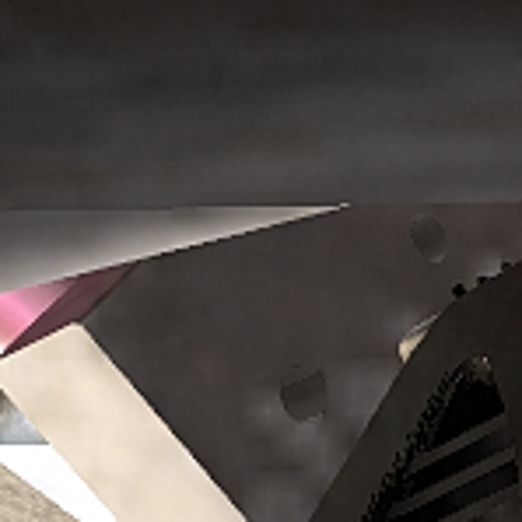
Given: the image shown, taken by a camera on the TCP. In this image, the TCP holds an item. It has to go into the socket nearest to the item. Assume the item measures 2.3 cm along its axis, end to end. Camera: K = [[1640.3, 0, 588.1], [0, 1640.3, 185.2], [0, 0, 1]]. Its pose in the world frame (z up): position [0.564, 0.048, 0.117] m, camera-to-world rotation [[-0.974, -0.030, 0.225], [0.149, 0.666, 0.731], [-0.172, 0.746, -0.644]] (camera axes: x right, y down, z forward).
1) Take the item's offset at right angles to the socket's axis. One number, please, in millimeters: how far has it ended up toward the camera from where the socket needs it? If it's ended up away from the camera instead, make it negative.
+2 mm

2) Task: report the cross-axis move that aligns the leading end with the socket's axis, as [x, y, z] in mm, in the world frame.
[-0.7, 1.2, -1.5]

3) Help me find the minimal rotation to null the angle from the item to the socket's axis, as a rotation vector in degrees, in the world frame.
[1, -1, -1]
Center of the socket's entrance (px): (305, 392)
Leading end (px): (411, 350)
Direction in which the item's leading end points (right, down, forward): [-0.73, 0.32, 0.60]
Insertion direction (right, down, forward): [-0.74, 0.33, 0.58]
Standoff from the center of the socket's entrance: 20 mm
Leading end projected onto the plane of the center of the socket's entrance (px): (293, 397)
